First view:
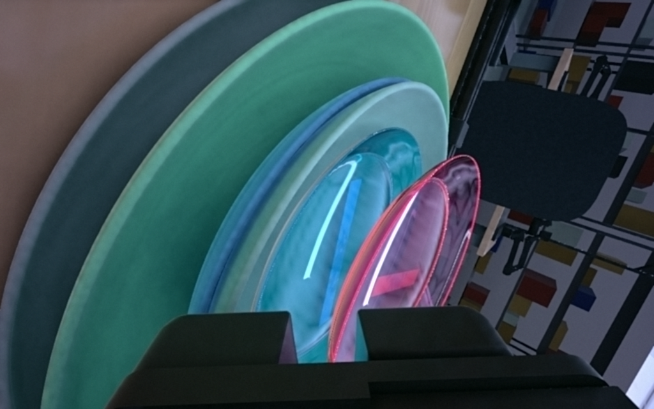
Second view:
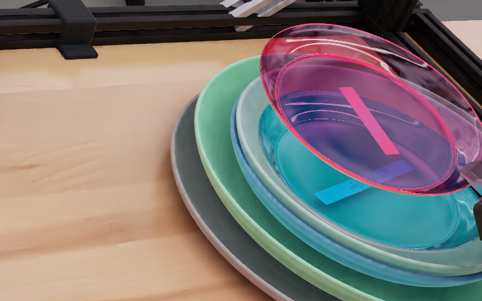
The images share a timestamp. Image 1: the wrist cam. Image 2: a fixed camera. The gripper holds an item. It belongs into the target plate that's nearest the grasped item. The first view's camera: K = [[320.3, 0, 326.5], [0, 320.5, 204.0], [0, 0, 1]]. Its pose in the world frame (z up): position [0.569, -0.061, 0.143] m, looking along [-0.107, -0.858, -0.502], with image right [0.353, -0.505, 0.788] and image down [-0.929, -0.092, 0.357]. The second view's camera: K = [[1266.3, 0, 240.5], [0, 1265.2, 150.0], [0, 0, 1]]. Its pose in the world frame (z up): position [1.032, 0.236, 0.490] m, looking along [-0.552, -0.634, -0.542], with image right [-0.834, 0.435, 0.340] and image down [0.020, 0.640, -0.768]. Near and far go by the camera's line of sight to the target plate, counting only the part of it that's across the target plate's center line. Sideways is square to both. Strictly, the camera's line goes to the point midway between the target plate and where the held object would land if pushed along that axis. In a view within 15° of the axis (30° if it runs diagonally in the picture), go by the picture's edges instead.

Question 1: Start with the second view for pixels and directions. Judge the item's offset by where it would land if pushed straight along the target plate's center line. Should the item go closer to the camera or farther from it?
Closer
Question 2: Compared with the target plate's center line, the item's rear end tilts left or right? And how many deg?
3° right
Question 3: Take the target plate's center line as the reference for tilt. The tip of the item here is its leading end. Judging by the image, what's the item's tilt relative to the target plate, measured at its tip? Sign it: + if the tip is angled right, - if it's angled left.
-3°
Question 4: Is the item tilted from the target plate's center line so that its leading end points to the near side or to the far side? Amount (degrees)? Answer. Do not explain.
4° to the far side
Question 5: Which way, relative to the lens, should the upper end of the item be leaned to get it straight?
Away from the lens
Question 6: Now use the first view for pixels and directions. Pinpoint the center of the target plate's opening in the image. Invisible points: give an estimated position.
(367, 279)
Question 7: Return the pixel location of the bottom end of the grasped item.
(397, 278)
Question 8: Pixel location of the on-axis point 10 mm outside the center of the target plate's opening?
(383, 289)
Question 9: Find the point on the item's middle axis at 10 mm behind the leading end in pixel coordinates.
(412, 286)
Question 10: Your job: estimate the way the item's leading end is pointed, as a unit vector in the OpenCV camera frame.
[-0.75, -0.34, 0.57]
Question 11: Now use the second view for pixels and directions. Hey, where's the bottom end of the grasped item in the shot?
(366, 120)
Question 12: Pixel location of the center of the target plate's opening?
(386, 158)
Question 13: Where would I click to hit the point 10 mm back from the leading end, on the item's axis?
(373, 109)
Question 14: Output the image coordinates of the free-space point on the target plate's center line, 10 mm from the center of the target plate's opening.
(392, 146)
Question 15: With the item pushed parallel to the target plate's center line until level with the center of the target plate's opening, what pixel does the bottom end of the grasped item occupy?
(361, 130)
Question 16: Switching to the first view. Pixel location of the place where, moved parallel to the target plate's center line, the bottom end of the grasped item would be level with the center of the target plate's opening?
(386, 272)
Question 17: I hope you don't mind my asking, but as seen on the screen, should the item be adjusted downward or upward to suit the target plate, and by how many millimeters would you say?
Downward, 9 mm
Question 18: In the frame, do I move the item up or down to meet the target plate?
down
